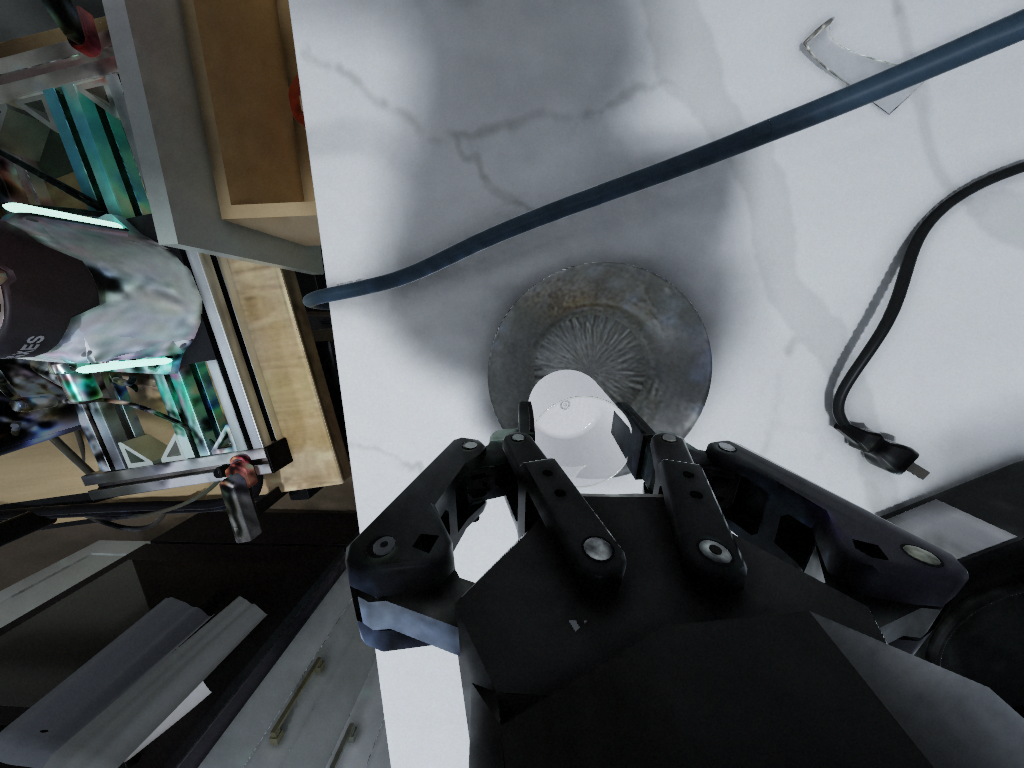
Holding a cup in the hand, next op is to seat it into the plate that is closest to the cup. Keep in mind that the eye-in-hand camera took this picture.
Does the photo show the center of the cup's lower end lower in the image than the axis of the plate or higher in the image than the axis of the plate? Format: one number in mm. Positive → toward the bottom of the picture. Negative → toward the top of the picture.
15
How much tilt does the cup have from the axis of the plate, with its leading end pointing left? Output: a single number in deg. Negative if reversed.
3
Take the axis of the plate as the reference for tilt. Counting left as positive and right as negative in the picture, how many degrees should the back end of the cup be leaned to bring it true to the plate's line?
3°
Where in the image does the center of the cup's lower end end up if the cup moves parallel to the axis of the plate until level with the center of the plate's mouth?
(564, 402)
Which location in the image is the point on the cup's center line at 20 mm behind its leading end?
(570, 418)
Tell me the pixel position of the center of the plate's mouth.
(596, 378)
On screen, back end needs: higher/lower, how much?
Higher, 6°
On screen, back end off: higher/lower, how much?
Lower, 6°
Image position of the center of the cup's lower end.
(564, 404)
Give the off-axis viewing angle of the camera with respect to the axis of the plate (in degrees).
16
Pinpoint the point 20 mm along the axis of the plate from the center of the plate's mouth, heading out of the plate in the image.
(604, 385)
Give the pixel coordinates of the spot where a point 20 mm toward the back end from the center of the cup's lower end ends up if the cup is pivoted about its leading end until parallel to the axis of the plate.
(568, 414)
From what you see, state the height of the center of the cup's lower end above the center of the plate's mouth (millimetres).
5
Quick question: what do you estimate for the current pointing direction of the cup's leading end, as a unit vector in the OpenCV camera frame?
[0.01, -0.31, 0.95]
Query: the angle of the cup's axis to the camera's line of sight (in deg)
24
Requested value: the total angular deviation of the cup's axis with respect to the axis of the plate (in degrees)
7
